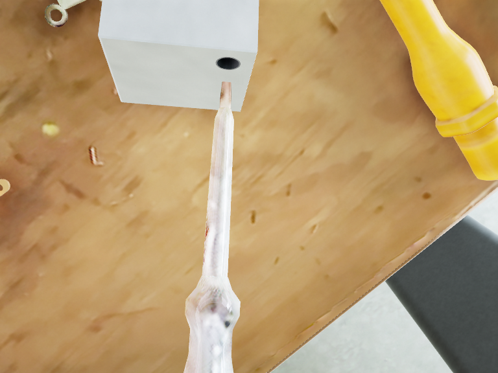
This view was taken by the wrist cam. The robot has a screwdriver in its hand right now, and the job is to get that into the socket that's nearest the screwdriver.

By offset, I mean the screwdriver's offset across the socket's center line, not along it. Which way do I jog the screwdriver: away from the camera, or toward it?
away
